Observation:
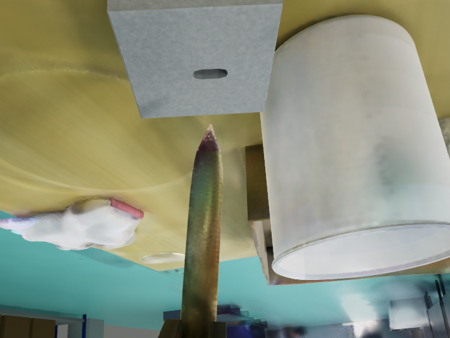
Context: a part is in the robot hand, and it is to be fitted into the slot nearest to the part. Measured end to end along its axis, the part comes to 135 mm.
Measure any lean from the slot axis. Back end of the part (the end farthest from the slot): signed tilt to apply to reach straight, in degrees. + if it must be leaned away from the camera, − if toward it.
-3°

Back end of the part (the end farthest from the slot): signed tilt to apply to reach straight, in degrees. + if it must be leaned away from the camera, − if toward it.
-3°

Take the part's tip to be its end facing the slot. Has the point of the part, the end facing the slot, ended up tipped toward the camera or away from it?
Toward the camera

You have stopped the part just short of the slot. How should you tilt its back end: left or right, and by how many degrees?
Right, 7°

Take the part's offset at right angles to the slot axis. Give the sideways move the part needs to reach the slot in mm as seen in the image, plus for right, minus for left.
+1.5 mm

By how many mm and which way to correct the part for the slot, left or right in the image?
1.5 mm right

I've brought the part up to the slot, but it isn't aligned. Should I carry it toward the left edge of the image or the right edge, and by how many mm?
The right edge, 1.5 mm
